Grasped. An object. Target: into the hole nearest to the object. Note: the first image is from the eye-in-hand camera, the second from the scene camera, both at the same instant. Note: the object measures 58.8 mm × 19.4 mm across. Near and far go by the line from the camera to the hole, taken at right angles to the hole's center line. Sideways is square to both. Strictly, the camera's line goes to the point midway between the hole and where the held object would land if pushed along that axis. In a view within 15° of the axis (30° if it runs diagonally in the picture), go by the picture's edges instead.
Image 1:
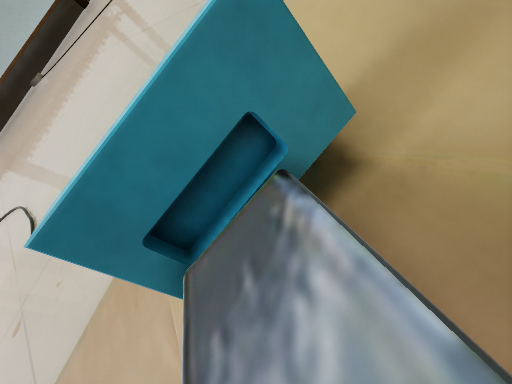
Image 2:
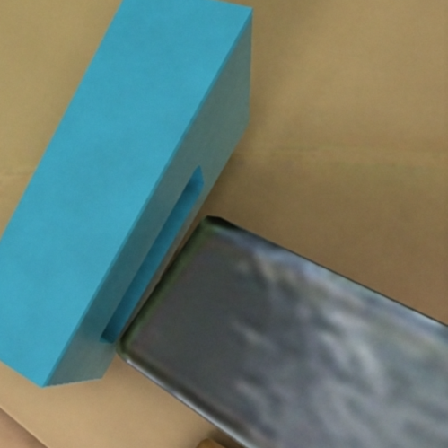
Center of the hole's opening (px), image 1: (217, 194)
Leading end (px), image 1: (245, 230)
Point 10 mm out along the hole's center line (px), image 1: (225, 206)
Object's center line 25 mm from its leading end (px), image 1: (261, 273)
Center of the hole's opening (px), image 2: (152, 261)
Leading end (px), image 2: (162, 287)
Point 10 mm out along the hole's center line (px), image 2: (180, 274)
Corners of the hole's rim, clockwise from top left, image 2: (199, 162), (204, 185), (113, 343), (97, 341)
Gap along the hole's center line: 0.004 m
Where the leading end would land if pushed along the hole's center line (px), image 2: (153, 282)
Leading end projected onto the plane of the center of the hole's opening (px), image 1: (242, 226)
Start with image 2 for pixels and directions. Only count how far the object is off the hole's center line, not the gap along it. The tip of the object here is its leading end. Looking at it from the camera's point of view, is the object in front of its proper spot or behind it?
behind
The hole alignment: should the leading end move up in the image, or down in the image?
Up
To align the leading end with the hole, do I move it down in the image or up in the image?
Up
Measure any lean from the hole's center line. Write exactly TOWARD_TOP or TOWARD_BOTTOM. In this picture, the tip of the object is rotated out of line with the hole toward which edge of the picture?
TOWARD_TOP
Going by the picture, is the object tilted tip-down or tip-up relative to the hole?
tip-up
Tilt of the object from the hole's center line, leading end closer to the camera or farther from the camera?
Farther
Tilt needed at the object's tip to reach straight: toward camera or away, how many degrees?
Toward, 7°
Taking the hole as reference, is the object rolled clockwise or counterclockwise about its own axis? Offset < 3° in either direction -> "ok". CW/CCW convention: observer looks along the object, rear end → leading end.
ok
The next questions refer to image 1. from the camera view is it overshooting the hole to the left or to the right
to the right
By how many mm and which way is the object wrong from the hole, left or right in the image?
2 mm right
